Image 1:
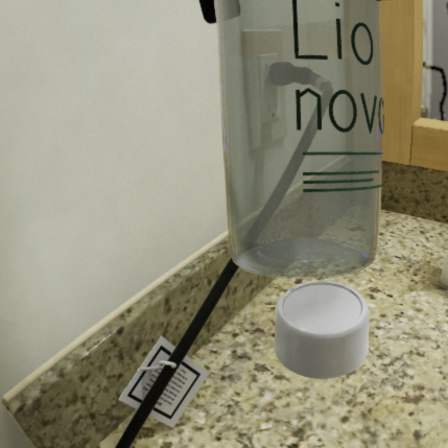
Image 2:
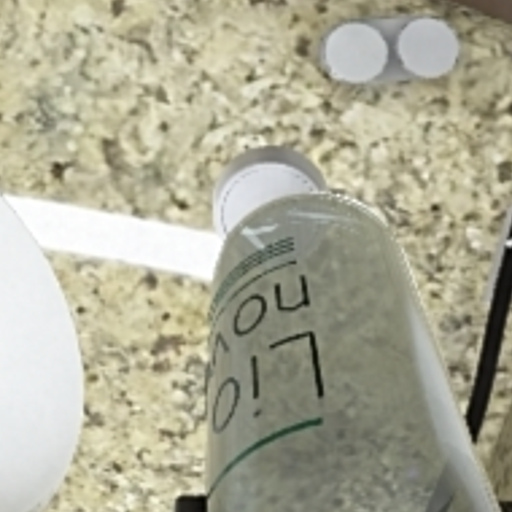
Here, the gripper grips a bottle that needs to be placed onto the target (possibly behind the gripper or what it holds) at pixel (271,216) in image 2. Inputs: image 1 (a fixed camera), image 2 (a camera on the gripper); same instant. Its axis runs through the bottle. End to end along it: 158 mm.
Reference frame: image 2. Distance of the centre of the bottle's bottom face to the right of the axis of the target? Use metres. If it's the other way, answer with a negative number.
0.0097

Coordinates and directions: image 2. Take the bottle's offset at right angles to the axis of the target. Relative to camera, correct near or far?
Near

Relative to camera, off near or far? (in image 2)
Far

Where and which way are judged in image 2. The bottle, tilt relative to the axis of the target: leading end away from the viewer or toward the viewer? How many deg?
15° toward

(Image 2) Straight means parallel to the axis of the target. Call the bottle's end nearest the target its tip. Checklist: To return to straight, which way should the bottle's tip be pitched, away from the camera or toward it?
The tip should be pitched 15° away from the camera.

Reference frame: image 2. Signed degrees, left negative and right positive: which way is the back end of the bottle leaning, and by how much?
+2°

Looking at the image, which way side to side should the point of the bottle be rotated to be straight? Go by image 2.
Right
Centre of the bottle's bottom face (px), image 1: (303, 258)
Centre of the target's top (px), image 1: (322, 304)
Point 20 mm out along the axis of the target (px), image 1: (323, 256)
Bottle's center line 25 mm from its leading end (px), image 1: (302, 192)
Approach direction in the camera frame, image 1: [0.06, 0.83, 0.56]
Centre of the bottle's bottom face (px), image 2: (309, 274)
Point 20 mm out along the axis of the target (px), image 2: (271, 232)
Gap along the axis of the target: 0.0094 m
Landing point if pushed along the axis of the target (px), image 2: (308, 265)
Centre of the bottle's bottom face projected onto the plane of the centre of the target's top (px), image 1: (303, 278)

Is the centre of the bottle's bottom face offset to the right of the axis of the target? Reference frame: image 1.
No

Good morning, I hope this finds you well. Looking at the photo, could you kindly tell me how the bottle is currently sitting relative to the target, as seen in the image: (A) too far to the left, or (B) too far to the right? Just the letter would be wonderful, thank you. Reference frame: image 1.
A

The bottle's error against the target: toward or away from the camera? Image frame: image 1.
Away

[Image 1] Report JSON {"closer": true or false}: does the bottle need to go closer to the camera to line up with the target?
{"closer": true}
